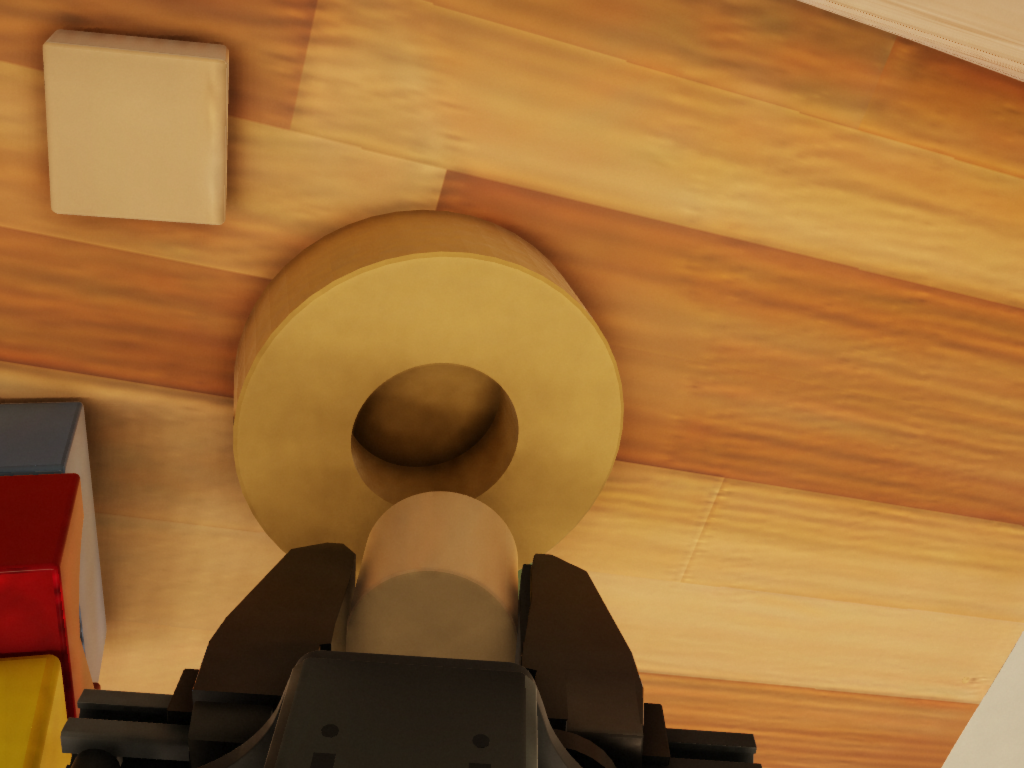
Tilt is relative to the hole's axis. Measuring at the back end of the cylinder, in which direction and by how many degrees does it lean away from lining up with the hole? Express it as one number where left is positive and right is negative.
+11°
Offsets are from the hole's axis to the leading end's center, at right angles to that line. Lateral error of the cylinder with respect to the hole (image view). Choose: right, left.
Left
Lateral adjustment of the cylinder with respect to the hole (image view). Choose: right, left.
Right
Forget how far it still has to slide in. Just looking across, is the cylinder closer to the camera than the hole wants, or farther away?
farther away
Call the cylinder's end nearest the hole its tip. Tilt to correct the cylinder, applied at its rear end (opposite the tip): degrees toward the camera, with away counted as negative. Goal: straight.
-9°
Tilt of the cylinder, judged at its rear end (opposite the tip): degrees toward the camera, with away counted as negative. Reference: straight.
9°
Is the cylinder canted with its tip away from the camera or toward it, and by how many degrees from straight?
Tip away from the camera, 9°
